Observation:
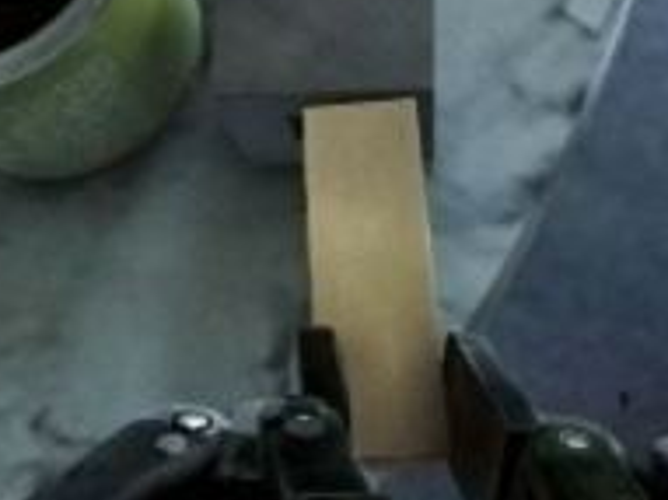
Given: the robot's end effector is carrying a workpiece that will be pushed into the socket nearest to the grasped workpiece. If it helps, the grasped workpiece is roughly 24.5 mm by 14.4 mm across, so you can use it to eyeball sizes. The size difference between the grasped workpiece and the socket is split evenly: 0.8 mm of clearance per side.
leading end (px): (358, 118)
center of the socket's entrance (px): (344, 127)
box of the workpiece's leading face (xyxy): [301, 96, 415, 138]
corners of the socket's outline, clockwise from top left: (285, 115), (397, 112), (400, 137), (295, 140)
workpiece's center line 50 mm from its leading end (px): (374, 335)
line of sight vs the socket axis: 68.0°
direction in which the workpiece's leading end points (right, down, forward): [0.00, -0.92, 0.39]
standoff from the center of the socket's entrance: 0.0039 m
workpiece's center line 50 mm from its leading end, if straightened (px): (353, 342)
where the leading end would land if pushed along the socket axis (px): (359, 102)
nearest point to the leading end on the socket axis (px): (343, 142)

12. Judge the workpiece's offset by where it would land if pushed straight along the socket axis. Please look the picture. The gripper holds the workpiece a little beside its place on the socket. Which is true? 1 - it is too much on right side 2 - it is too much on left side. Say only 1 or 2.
1

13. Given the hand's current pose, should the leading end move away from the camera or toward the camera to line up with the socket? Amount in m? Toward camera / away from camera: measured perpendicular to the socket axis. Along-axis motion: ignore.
Unclear from this view: somewhere between 0.0080 m away and 0.0180 m away. A closer look or another angle would help.

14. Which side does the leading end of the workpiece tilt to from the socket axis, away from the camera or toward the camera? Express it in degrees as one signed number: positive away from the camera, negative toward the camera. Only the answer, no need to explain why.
7.2

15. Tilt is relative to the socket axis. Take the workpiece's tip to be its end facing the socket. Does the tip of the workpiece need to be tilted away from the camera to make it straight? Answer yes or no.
no

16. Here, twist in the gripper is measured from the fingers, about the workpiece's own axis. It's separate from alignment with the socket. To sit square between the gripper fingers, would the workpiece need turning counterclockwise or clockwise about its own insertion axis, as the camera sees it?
Clockwise

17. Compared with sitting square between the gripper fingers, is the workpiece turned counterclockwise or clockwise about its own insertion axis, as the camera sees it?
Counterclockwise
